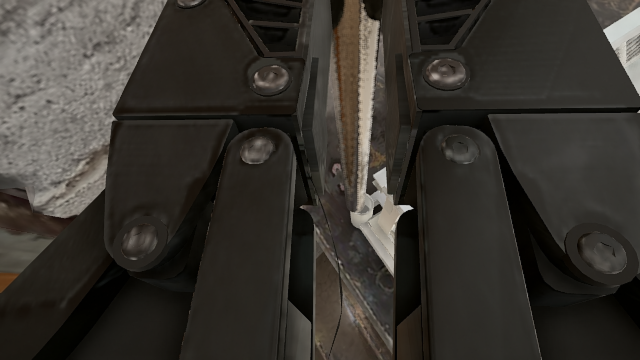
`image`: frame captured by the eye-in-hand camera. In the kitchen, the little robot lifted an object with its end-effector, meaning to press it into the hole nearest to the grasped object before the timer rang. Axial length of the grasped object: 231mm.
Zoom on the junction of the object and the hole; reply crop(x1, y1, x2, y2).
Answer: crop(300, 160, 400, 260)
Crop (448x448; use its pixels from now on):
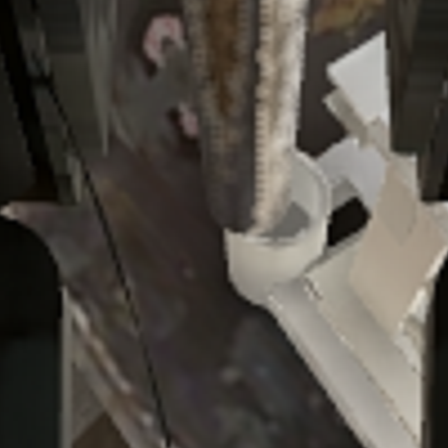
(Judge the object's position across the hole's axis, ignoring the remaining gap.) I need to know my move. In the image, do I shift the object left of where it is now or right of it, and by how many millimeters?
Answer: Right of it, 5.2 mm
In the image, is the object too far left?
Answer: Yes
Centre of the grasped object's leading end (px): [248, 195]
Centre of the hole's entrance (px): [276, 197]
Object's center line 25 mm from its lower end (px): [247, 158]
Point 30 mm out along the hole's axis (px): [277, 149]
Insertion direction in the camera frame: [0.11, 0.34, 0.93]
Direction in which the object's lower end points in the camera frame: [0.11, 0.32, 0.94]
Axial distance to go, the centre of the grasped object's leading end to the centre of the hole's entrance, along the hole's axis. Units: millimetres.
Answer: Hard to tell from this far: roughly 0 to 18 mm. A closer look would settle it.
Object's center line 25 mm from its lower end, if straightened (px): [246, 154]
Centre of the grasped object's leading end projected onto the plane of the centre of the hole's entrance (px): [248, 197]
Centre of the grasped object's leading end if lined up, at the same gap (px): [276, 195]
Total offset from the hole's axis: 5.2 mm
